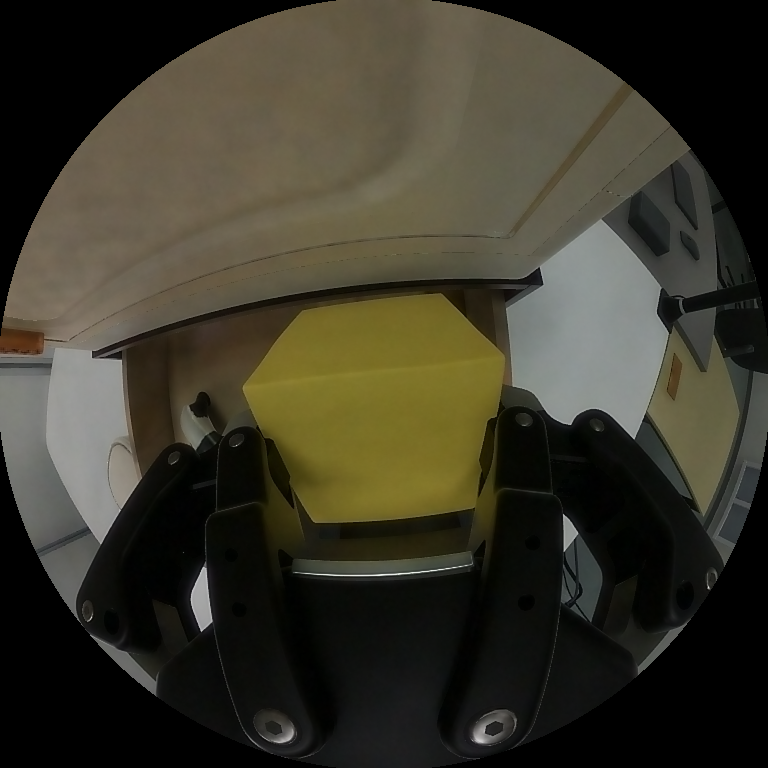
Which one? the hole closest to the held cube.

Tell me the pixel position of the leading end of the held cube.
(389, 459)
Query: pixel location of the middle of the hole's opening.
(393, 478)
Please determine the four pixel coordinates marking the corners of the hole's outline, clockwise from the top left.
(335, 444), (445, 431), (478, 523), (317, 539)
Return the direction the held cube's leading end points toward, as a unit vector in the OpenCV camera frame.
[0.11, 0.84, 0.53]
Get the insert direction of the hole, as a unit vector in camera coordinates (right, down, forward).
[0.12, 0.90, 0.42]
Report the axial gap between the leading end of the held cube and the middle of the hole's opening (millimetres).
12.0
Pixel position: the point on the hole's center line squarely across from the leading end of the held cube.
(390, 459)
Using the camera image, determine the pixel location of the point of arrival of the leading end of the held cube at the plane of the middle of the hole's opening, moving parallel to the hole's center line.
(392, 478)
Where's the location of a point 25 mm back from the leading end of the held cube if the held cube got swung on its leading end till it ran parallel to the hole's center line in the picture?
(382, 409)
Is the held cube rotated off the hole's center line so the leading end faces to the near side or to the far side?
far side
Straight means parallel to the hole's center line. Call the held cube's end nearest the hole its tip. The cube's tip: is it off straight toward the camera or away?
Away, by 7.2°.
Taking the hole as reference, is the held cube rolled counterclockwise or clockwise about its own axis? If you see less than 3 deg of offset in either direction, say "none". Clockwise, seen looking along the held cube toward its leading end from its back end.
none
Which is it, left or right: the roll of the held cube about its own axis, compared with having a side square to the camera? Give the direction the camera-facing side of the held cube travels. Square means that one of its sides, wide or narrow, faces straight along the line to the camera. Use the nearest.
left
